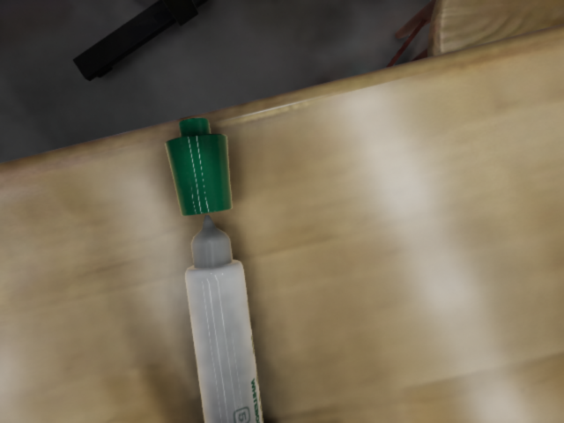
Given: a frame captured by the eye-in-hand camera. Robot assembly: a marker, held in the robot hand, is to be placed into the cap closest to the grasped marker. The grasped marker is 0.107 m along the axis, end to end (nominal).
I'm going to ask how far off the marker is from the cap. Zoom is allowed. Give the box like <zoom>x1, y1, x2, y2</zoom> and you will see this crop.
<zoom>110, 190, 300, 380</zoom>
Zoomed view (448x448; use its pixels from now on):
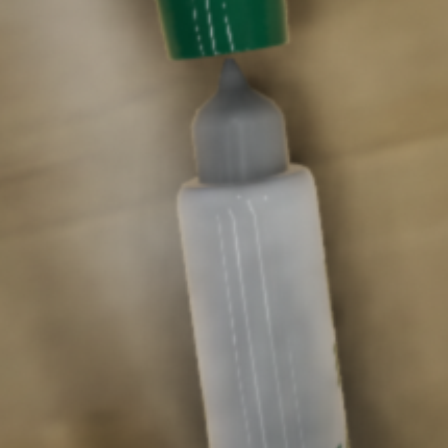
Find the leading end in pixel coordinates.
(229, 58)
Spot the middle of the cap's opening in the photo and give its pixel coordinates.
(229, 51)
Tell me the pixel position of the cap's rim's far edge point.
(229, 50)
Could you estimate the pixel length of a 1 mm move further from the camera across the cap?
0.2
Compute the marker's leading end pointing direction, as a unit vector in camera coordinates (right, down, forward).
[-0.12, -0.99, -0.04]
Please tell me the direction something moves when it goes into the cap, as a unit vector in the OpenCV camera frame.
[-0.14, -0.99, -0.05]
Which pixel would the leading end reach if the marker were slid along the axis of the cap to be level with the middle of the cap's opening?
(228, 51)
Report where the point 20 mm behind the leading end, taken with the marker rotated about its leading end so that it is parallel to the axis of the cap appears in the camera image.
(252, 212)
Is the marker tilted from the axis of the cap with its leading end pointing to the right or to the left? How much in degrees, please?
right, 1°
